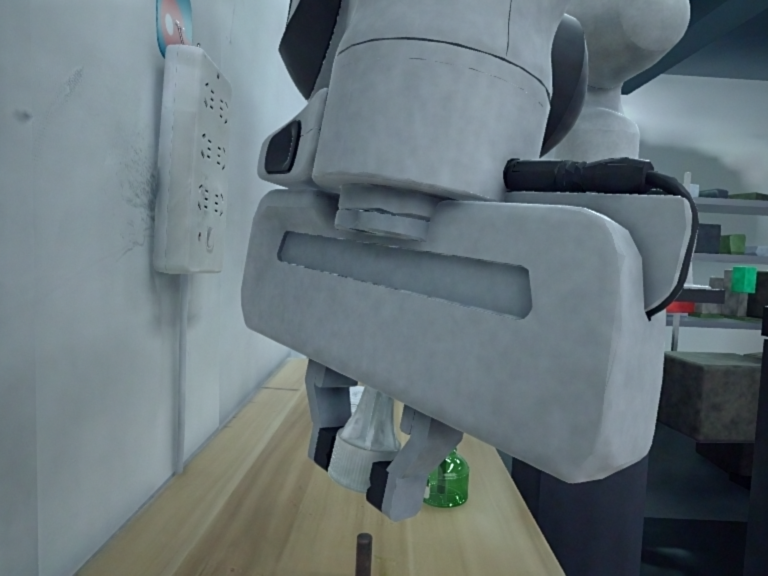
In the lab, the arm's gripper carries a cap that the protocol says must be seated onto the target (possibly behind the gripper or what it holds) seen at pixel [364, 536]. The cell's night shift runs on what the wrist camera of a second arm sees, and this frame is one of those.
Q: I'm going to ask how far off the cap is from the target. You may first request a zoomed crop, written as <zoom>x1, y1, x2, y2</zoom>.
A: <zoom>280, 396, 460, 576</zoom>
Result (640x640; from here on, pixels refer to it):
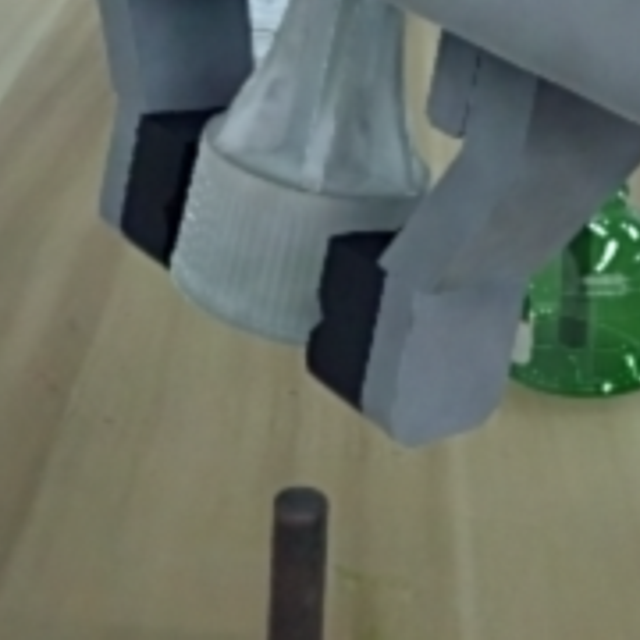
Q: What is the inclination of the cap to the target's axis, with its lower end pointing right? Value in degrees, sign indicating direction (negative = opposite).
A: -9
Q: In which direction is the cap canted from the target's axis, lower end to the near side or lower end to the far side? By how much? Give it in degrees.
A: Near side, 1°
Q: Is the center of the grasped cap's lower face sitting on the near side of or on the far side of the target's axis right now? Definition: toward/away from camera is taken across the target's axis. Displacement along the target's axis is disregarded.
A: Near side
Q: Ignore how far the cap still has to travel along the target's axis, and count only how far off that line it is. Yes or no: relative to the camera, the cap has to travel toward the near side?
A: No
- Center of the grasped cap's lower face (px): x=289, y=291
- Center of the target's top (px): x=301, y=499
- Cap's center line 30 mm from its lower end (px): x=340, y=45
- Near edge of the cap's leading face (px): x=286, y=346
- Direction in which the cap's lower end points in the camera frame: [-0.20, 0.98, 0.03]
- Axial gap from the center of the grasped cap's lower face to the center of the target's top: 27.5 mm
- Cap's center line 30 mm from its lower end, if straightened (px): x=300, y=42
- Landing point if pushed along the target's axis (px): x=279, y=516
